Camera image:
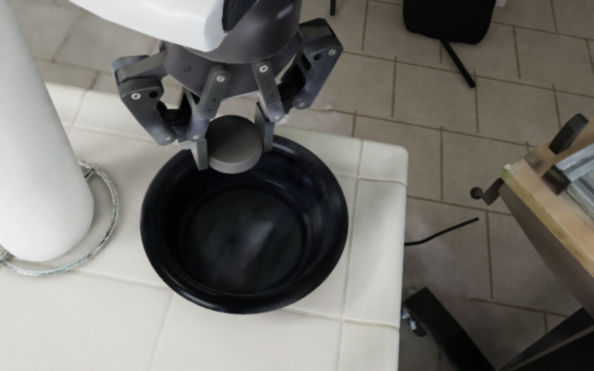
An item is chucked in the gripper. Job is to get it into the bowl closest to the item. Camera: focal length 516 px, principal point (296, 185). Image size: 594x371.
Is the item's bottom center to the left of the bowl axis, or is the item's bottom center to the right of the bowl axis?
Left
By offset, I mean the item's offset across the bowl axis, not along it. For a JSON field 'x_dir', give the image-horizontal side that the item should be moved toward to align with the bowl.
right
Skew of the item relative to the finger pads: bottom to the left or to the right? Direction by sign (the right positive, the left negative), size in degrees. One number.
0
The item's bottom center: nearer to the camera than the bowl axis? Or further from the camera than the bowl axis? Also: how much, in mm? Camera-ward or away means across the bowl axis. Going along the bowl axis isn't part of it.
Further, 10.6 mm
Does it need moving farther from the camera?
No.
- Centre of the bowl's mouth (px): (245, 209)
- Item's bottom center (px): (231, 148)
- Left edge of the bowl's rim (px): (154, 210)
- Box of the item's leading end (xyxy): [201, 124, 261, 173]
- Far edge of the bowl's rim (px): (244, 138)
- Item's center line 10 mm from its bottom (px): (231, 140)
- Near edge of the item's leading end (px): (231, 173)
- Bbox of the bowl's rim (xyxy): [155, 138, 333, 294]
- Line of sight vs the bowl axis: 29°
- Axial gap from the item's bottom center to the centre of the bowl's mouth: 76.9 mm
